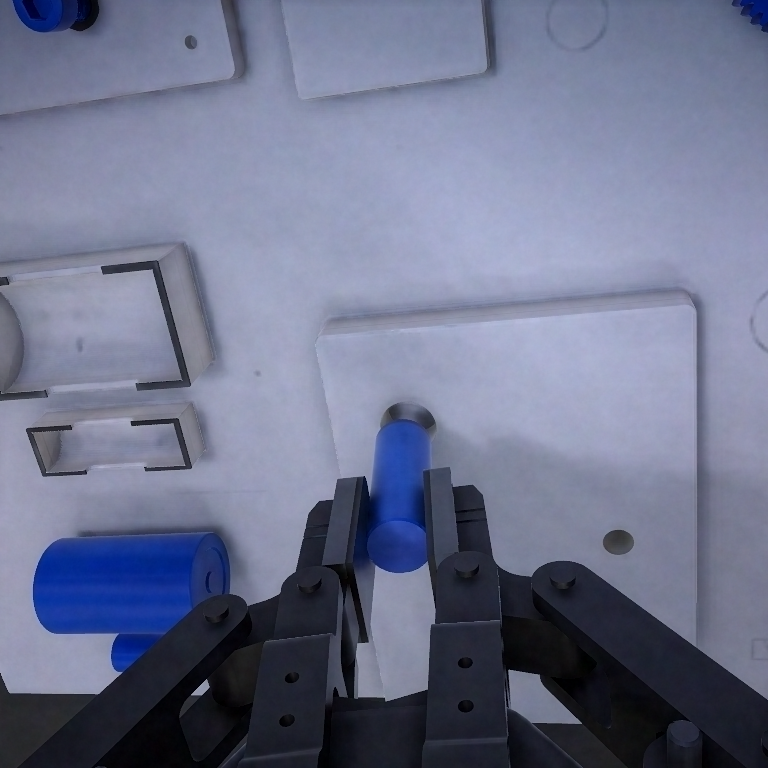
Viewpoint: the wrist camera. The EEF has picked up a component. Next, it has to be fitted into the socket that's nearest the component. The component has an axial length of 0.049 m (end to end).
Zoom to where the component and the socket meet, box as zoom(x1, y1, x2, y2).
zoom(280, 380, 480, 580)
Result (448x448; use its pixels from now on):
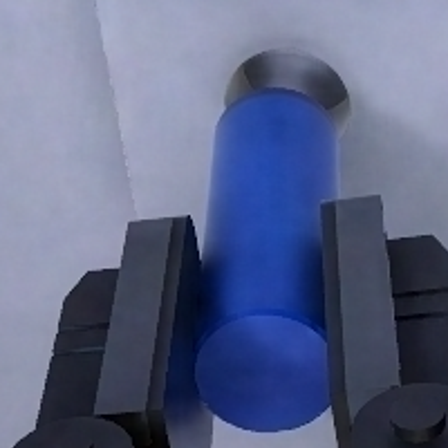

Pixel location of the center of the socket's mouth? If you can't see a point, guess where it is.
x=287, y=106

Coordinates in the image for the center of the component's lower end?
x=276, y=141

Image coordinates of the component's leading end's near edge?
x=291, y=87

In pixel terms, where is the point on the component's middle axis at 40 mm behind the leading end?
x=269, y=321

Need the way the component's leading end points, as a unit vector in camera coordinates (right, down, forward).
[0.04, -0.43, 0.90]

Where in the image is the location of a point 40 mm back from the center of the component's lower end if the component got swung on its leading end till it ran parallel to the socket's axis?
x=223, y=315

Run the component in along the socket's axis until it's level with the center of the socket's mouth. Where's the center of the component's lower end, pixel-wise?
x=286, y=107

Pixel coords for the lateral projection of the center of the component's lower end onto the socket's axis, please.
x=277, y=140

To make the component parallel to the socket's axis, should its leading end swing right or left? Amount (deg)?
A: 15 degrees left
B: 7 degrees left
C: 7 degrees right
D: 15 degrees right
C

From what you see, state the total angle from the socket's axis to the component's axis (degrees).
7 degrees
